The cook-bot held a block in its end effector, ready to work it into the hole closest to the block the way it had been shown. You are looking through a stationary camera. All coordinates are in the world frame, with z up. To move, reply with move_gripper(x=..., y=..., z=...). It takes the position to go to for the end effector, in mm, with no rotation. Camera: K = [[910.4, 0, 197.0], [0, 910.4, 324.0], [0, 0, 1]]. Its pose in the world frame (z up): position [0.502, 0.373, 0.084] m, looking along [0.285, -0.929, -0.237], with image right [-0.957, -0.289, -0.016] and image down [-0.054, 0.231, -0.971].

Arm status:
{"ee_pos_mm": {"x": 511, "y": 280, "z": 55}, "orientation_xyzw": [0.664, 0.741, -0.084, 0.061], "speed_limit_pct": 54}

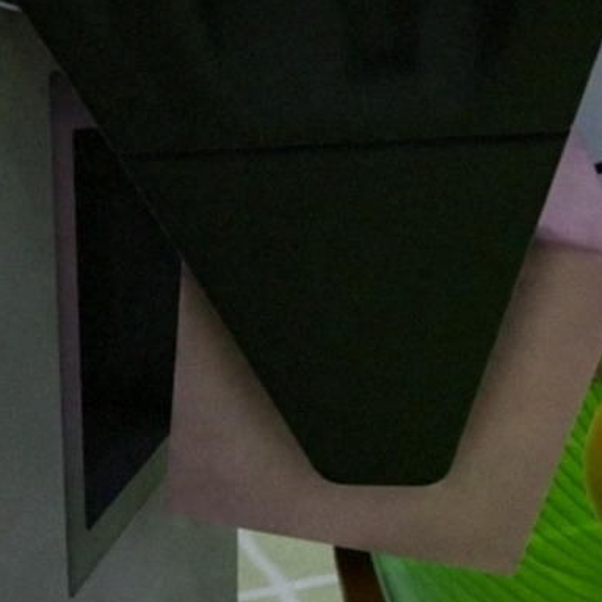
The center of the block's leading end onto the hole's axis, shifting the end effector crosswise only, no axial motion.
move_gripper(x=511, y=280, z=52)

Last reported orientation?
[0.664, 0.741, -0.084, 0.061]
